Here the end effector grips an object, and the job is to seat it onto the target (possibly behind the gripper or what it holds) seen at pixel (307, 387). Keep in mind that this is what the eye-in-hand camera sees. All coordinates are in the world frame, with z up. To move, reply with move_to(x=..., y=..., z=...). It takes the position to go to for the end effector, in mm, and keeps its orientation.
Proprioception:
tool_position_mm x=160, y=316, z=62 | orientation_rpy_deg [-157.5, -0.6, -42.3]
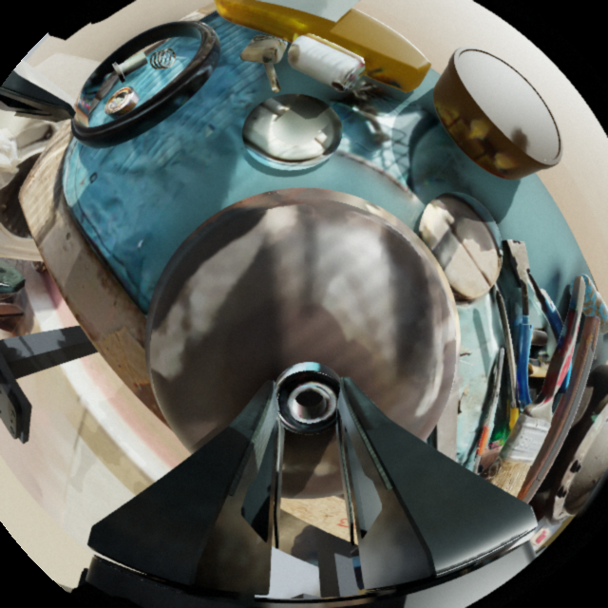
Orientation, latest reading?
[-157.5, -0.6, -42.3]
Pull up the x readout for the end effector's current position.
160 mm
